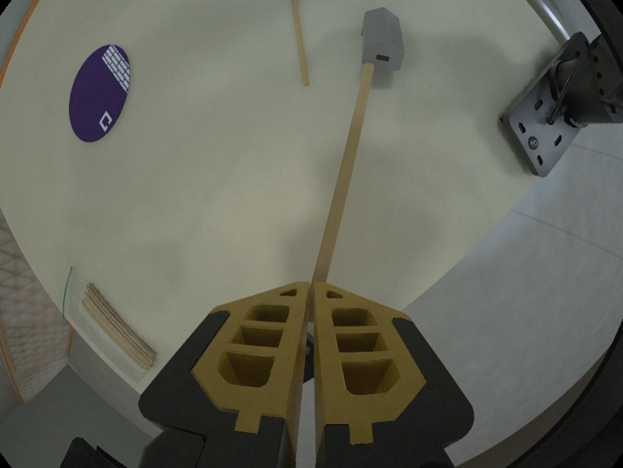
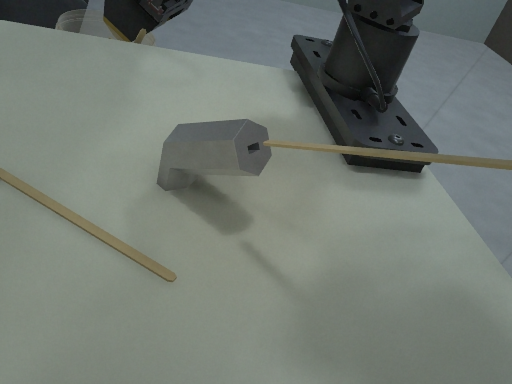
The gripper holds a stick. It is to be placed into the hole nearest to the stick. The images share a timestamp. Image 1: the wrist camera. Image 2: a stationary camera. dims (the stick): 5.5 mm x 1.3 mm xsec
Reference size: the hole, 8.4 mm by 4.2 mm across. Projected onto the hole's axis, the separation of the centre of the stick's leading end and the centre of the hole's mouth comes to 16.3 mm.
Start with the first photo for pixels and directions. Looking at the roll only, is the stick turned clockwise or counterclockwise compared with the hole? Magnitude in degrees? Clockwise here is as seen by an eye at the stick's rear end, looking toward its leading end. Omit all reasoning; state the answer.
0°
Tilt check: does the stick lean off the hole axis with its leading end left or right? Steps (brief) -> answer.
Leading end at [369, 64]
50 mm back along its center line: [355, 127]
If it were straight, that would be at [367, 125]
The difference has a component of 12.1 px left
At about 2.12 px/mm, that's 12.1 / 2.12 = 5.7 mm
Its rear end leans asin(5.7 / 50) = 7° that way, so its leading end points right
Answer: Right
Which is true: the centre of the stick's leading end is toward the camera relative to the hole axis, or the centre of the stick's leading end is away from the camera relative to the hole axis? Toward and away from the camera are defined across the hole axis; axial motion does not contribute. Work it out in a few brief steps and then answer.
The first photo: leading end at [369, 64], hole at [382, 58]
The second photo: leading end at [265, 142], hole at [253, 148]
Let g be the gap along the axis, d the offset away from the first photo's camera, and s the offset to the right in the first photo
s ≈ -7.9 mm
In the first photo it looks 3.8 mm out along the axis: 0.56 g + 0.82 d + 0.03 s = 3.8
In the second photo it looks -2.4 mm across the axis (down is positive): 0.91 d - 0.42 s = -2.4
Solving: g = 16.4 mm, d = -6.3 mm
Answer: Toward
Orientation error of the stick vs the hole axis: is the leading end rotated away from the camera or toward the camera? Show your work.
If it were straight, the stick would be seen about 36° from end-on
It's seen about 39° from end-on
Its rear end leans 39 - 36 = 3° away from the camera, so its leading end points toward the camera
Answer: Toward
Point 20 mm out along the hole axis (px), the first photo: [383, 76]
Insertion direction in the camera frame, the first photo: [0.15, -0.95, 0.27]
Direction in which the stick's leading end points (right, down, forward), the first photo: [0.25, -0.95, 0.21]
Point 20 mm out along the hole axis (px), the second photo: [285, 147]
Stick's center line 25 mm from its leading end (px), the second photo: [307, 146]
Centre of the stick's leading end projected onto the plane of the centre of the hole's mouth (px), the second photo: [239, 143]
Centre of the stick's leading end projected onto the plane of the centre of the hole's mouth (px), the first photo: [370, 49]
